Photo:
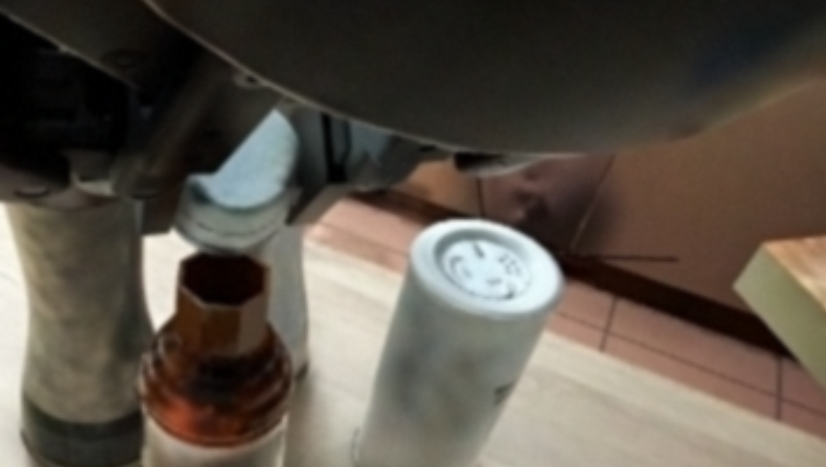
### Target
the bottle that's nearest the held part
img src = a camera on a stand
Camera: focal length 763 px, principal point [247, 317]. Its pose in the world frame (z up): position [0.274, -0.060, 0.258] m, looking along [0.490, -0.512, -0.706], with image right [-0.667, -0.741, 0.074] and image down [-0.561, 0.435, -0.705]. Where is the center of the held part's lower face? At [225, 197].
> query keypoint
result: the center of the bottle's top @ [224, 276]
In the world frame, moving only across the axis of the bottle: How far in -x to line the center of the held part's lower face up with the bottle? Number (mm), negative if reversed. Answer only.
+3.8
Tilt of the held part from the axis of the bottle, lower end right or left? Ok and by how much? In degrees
6° left
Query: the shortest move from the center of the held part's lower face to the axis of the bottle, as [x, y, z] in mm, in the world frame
[-3.8, 2.3, 0.0]
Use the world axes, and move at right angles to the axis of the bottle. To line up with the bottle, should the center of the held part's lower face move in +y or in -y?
+y
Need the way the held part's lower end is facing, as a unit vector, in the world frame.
[0.39, -0.23, -0.89]
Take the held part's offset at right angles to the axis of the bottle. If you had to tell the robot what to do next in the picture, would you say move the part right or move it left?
I'd say move it right.
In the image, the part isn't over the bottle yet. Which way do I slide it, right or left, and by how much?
Right, 0.9 mm
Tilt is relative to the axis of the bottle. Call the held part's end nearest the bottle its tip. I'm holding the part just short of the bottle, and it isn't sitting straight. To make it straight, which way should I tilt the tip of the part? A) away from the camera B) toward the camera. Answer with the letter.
B
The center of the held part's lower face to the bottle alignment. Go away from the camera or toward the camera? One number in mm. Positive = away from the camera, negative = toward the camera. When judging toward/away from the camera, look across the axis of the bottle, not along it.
-4.3
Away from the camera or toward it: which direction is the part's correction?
Toward the camera.
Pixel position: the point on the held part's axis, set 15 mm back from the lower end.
[234, 165]
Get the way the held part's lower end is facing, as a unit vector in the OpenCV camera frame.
[-0.16, 0.31, 0.94]
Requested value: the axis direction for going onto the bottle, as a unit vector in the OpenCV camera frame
[-0.07, 0.70, 0.71]
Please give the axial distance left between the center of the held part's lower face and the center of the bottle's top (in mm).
20.6
